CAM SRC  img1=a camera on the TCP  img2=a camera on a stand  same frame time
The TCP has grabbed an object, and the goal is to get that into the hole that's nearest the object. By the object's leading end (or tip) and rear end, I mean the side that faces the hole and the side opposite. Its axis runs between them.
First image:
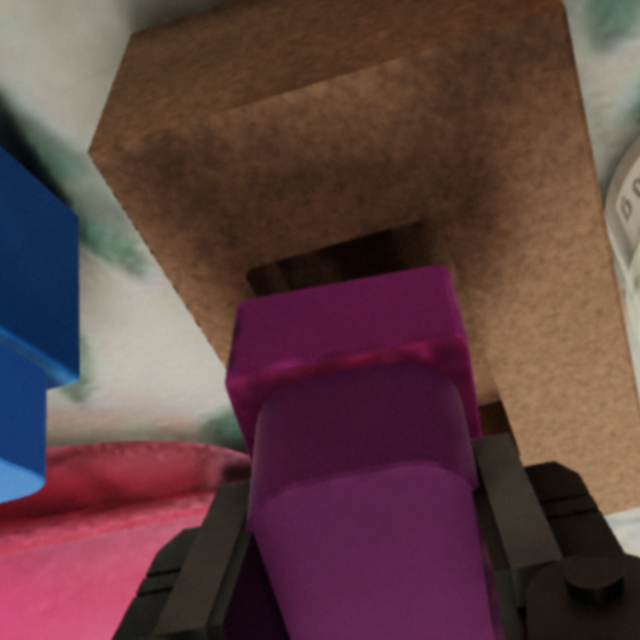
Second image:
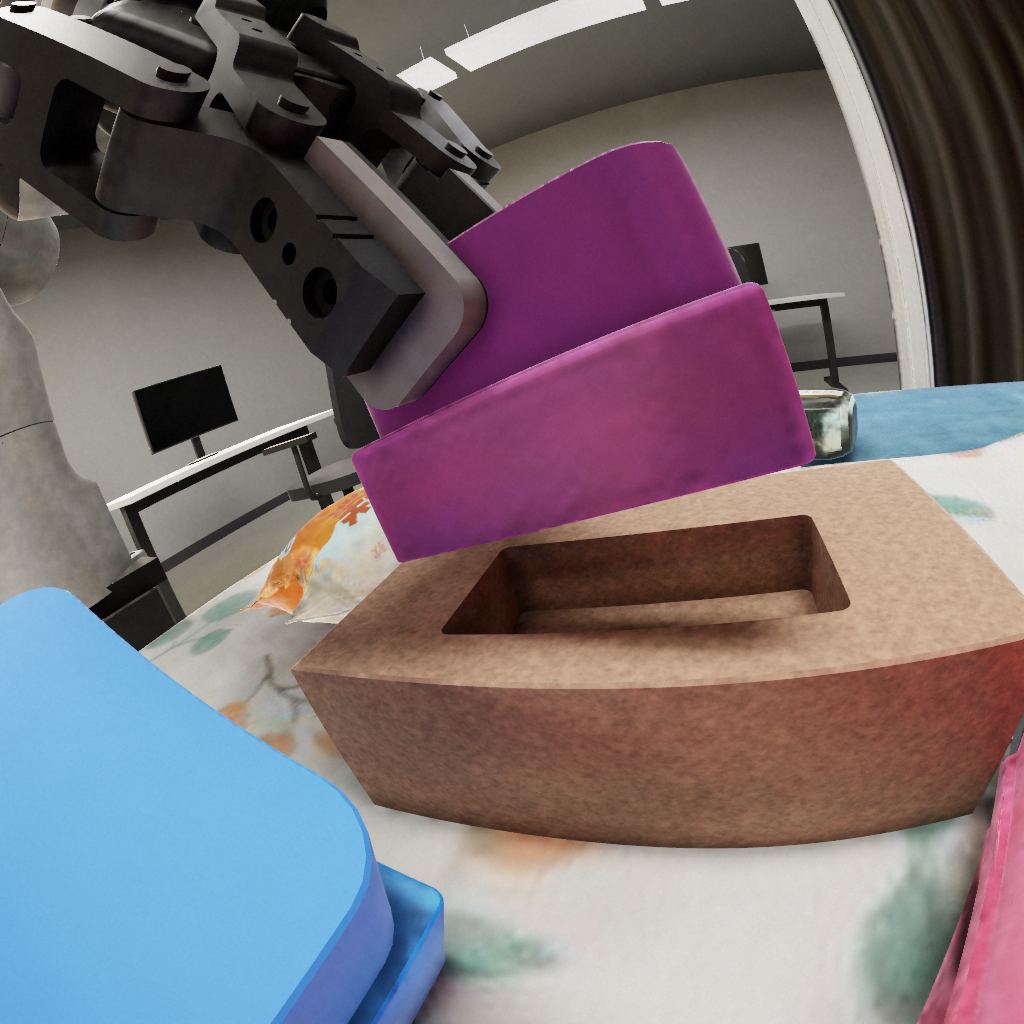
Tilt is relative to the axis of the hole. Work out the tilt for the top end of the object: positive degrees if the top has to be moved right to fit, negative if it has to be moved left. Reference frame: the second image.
+9°
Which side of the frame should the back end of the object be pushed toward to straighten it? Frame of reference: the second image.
Right
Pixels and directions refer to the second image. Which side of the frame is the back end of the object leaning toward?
Left
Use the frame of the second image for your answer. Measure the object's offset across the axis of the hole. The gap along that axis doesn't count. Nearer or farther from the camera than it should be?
nearer
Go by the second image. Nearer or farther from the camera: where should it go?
farther
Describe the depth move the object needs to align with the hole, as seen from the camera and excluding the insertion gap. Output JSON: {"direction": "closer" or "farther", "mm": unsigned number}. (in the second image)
{"direction": "farther", "mm": 2.6}
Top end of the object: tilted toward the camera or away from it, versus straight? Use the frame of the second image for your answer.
Away
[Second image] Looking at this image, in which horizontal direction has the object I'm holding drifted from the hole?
To the left.
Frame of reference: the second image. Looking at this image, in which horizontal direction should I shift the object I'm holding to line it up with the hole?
To the right.
